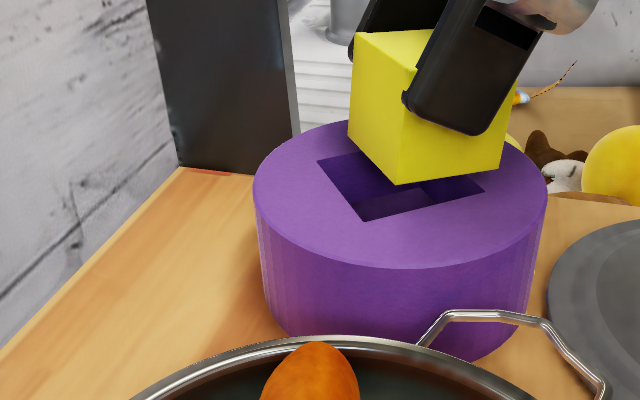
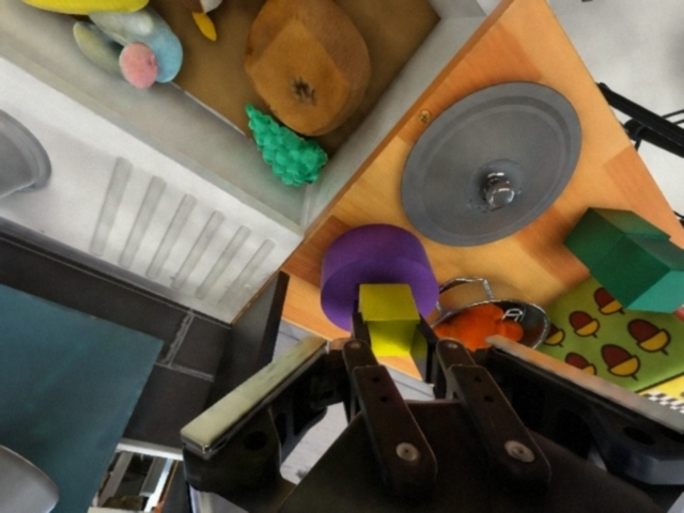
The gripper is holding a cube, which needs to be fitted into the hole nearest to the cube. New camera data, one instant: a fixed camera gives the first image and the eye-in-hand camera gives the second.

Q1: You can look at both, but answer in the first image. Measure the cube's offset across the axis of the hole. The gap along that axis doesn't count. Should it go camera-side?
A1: Yes.

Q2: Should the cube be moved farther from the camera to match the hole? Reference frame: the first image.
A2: No

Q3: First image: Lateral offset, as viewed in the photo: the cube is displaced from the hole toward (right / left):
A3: Right

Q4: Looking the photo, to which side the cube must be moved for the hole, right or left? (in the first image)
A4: Left

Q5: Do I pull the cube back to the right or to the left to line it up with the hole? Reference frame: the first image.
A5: left

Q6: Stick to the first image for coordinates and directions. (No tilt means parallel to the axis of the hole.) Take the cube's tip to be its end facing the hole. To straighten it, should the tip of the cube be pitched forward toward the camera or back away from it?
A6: The tip should be pitched back away from the camera.

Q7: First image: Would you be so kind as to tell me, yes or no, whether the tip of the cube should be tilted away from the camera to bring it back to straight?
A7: Yes

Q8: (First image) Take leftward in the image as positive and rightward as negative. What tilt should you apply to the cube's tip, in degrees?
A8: -4°
